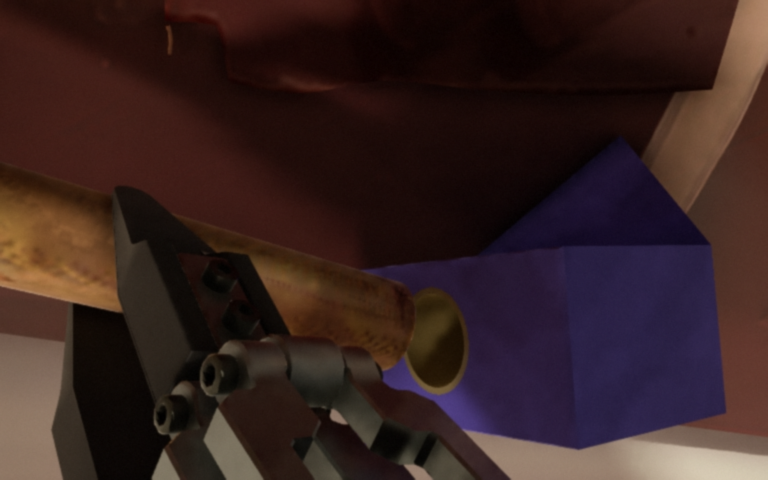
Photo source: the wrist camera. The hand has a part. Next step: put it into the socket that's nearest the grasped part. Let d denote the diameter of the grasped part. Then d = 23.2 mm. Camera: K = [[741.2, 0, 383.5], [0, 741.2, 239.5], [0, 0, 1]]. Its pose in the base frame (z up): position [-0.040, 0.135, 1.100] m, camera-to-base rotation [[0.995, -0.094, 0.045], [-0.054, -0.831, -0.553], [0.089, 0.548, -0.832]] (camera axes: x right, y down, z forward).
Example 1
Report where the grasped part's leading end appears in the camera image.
(390, 326)
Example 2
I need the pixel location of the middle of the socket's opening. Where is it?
(433, 340)
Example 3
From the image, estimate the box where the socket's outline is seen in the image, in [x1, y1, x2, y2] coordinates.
[404, 293, 464, 387]
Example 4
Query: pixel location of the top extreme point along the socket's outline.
(428, 294)
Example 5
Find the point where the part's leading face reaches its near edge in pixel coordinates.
(417, 323)
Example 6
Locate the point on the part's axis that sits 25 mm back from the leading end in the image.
(307, 304)
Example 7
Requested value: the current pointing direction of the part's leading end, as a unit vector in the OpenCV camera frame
[0.81, 0.27, 0.51]
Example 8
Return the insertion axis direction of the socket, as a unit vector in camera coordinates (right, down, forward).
[0.82, 0.00, 0.58]
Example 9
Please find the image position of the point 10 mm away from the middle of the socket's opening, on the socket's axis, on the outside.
(403, 343)
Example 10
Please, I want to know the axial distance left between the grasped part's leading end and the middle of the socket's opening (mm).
12.7
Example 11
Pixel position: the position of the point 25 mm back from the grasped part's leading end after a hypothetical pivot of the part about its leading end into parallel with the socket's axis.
(306, 333)
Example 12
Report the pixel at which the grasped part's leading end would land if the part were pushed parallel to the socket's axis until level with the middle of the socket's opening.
(428, 323)
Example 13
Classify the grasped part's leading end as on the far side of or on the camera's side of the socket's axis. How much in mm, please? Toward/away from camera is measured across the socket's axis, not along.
1.0 mm to the far side
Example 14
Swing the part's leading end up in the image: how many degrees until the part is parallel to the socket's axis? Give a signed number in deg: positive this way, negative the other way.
16
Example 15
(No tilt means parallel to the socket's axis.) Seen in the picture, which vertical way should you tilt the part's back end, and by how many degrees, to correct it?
Down, 16°
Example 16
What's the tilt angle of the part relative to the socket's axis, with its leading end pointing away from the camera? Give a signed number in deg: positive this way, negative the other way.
-1
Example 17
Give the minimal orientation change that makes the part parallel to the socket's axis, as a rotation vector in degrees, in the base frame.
[9, 9, 10]
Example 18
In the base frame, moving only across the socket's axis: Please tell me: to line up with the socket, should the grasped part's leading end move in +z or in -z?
+z
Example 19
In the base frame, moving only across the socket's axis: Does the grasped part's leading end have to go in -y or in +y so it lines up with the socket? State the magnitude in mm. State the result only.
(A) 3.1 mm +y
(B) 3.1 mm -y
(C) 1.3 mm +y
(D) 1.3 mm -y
B
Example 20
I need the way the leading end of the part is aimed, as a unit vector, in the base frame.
[0.81, -0.55, -0.21]
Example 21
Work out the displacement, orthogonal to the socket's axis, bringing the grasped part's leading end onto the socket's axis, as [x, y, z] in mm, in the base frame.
[0.5, -3.1, 3.7]
